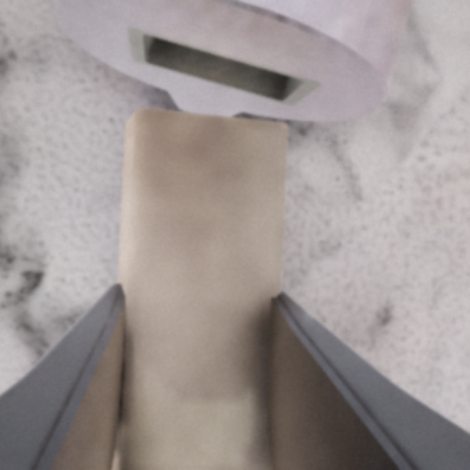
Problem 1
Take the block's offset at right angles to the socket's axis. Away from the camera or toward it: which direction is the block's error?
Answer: Toward the camera.
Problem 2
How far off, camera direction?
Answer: 2.0 mm too close to the camera.
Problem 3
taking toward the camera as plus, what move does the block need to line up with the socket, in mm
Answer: -2.0 mm
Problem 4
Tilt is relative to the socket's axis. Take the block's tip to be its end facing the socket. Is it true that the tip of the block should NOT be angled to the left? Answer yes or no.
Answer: yes
